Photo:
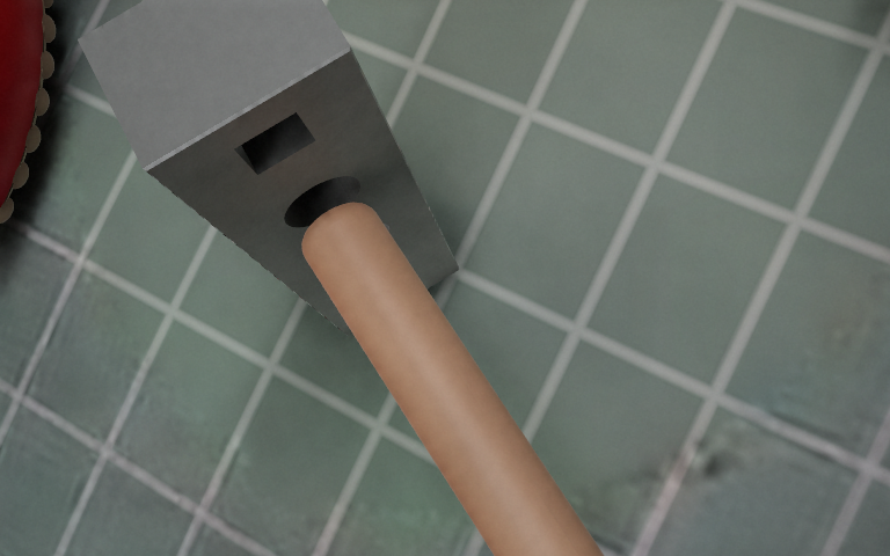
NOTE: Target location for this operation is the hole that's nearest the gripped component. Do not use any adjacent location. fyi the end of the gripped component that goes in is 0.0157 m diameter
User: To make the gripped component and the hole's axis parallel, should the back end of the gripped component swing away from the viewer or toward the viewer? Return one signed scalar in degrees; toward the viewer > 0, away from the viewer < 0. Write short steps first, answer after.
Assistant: Leading end at (331, 220)
50 mm back along its center line: (476, 444)
If it were straight, that would be at (462, 452)
The difference has a component of 0.7 px away from the viewer
At about 0.77 px/mm, that's 0.7 / 0.77 = 0.9 mm
Its back end leans asin(0.9 / 50) = 1° that way, so its leading end points toward the viewer
Answer: 1

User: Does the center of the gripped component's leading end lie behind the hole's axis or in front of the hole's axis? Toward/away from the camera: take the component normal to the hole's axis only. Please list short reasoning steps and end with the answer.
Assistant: Leading end at (331, 220), hole at (322, 202)
Gap along the axis ≈ 5.9 mm
Pushed straight in, it lands at (316, 195)
Its miss has a component of 8.9 px toward the viewer
Scale that way ≈ 2.19 px/mm
Offset = 8.9 / 2.19 = 4.1 mm
Answer: in front

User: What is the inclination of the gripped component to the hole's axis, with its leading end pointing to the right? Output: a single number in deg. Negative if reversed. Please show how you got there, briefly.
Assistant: Leading end at (331, 220)
50 mm back along its center line: (476, 444)
If it were straight, that would be at (462, 452)
The difference has a component of 16.3 px to the right
At about 5.78 px/mm, that's 16.3 / 5.78 = 2.8 mm
Its back end leans asin(2.8 / 50) = 3° that way, so its leading end points to the left
Answer: -3
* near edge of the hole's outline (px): (313, 186)
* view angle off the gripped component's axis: 68 degrees
